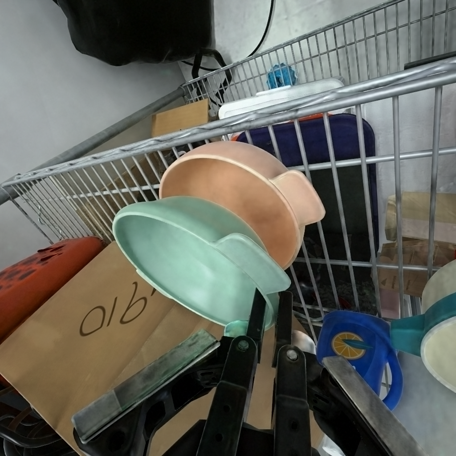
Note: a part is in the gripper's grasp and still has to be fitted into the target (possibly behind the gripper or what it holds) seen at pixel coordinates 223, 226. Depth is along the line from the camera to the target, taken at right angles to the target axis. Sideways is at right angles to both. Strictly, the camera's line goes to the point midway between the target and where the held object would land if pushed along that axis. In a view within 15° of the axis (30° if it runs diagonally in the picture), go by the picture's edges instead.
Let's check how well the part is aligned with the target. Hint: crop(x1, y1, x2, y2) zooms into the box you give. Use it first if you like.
crop(120, 110, 360, 350)
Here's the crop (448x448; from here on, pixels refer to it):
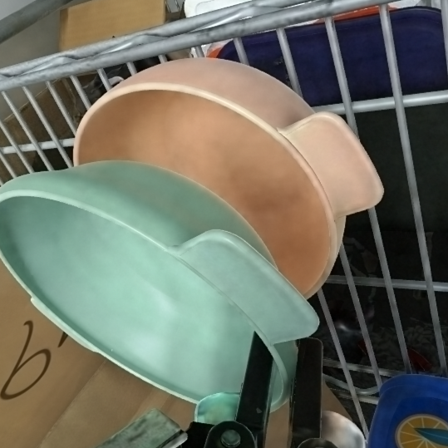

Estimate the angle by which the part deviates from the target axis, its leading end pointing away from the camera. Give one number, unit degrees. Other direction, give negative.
-7.7

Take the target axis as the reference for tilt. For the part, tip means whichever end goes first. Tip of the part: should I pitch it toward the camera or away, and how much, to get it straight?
Away, 7.7°

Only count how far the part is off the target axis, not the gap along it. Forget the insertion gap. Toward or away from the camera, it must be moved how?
Away from the camera

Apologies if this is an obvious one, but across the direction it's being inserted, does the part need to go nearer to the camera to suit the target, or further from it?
further

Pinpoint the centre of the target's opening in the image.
[193, 216]

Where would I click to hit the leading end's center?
[181, 239]

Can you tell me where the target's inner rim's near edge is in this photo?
[257, 125]

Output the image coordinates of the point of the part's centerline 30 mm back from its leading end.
[139, 300]

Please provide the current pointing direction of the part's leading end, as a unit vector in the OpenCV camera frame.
[0.47, -0.70, 0.53]

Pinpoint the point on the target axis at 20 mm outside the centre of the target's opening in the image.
[170, 248]

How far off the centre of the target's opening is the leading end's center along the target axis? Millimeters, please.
17 mm

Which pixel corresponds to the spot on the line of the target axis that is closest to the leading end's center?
[173, 244]

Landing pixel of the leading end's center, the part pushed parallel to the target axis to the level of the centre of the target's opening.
[200, 211]

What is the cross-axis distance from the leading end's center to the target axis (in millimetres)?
6 mm
